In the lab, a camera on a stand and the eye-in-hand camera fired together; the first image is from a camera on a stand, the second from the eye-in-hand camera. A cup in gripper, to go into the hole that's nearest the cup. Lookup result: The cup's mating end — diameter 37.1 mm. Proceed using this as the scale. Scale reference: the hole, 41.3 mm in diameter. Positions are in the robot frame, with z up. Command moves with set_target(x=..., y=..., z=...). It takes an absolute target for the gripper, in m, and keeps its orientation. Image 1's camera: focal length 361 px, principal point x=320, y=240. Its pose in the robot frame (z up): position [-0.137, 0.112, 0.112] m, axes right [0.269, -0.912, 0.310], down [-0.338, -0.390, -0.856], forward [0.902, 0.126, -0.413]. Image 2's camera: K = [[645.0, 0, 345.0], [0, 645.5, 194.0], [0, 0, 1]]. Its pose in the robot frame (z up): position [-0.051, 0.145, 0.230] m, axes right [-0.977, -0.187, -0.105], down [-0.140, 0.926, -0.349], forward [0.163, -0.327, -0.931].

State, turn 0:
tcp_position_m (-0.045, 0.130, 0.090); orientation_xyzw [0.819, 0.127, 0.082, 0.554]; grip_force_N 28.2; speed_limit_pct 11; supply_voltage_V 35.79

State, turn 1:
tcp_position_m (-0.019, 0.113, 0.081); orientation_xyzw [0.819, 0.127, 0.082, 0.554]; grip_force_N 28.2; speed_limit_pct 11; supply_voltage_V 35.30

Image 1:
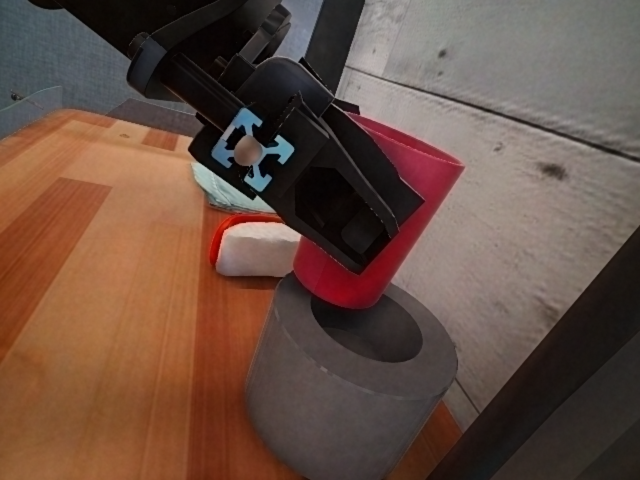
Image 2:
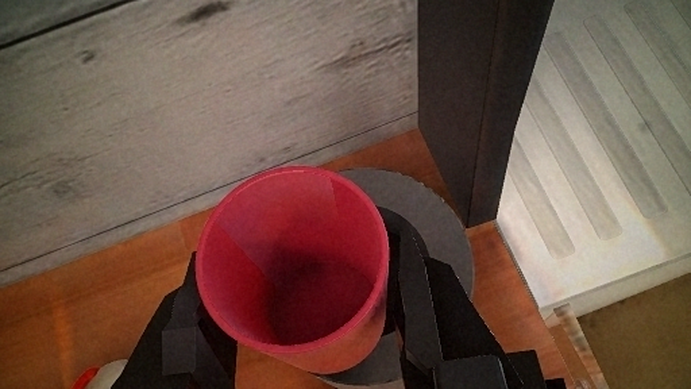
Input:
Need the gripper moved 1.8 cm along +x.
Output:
set_target(x=-0.001, y=0.113, z=0.081)

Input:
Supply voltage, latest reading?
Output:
35.30 V

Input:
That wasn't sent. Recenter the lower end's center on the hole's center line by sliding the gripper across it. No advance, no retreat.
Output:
set_target(x=-0.026, y=0.098, z=0.081)
